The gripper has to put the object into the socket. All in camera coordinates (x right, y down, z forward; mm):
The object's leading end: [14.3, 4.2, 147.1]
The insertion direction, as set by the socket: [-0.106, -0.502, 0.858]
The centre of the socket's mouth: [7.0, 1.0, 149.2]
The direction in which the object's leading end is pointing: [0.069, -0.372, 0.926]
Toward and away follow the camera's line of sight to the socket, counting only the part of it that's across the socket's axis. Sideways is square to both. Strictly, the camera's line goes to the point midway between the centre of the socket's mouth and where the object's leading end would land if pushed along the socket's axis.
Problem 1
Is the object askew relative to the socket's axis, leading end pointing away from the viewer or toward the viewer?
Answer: away

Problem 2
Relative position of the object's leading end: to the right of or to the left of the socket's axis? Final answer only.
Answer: right

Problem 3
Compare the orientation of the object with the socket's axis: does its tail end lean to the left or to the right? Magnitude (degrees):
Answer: left, 7.0 degrees

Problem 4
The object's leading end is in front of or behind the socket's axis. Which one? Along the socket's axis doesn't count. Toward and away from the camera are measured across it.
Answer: behind
